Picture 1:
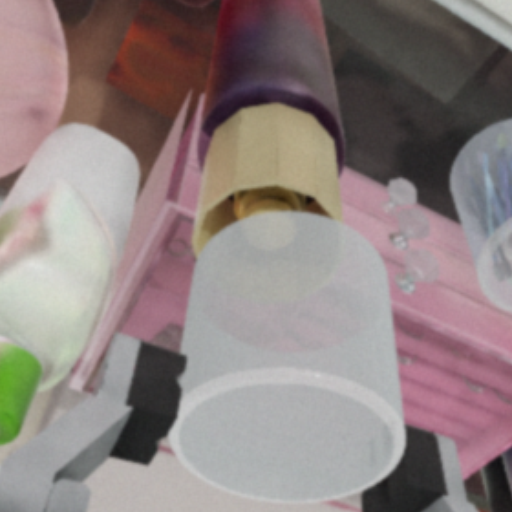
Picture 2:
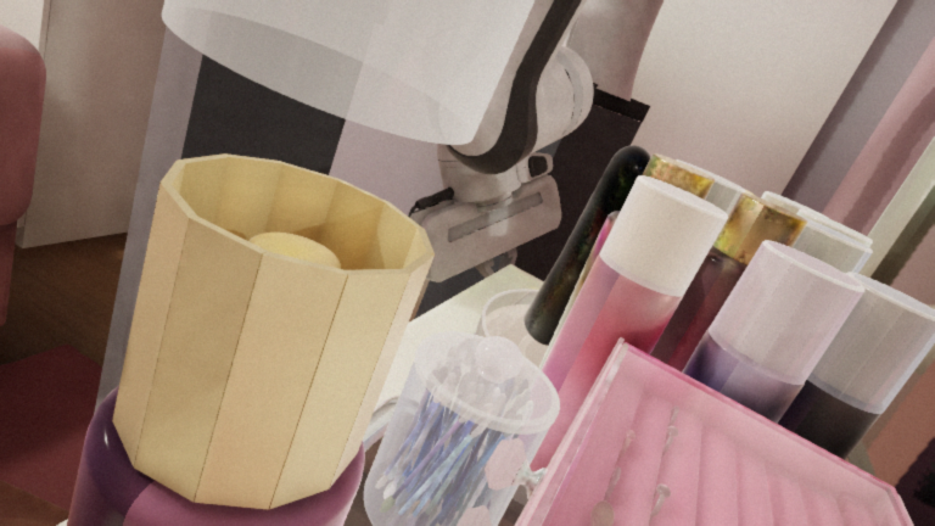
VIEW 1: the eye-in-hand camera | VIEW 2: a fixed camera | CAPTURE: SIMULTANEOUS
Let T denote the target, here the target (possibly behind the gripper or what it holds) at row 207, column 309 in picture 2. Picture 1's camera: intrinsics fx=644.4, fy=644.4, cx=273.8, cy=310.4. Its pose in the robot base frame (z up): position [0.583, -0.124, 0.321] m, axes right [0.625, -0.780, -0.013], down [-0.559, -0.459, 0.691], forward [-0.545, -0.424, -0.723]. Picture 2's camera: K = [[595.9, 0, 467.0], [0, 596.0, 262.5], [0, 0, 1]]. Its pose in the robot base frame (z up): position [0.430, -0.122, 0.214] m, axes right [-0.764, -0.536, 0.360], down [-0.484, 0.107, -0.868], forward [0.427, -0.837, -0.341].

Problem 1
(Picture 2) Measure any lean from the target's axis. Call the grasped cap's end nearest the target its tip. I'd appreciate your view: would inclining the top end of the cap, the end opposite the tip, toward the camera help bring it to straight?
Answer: No
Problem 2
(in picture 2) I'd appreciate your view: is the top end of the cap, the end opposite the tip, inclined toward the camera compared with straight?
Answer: Yes
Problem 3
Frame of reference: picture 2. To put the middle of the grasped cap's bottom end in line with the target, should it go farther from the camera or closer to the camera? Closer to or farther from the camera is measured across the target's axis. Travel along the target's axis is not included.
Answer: Closer
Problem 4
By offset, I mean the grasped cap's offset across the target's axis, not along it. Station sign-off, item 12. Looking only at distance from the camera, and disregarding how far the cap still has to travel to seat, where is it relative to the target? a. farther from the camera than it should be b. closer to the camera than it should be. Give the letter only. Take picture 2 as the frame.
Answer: a
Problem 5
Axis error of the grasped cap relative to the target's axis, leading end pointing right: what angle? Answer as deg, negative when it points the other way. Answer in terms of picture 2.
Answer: -2.5
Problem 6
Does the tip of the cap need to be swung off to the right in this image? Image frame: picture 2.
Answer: Yes.
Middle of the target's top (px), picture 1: (269, 247)
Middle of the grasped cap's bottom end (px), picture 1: (290, 288)
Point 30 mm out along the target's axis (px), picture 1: (267, 324)
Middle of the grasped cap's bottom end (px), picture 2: (331, 75)
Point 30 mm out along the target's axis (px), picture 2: (364, 21)
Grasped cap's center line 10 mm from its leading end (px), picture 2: (352, 12)
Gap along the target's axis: 20.3 mm
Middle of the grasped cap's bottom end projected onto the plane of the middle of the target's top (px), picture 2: (298, 192)
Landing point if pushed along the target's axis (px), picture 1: (289, 239)
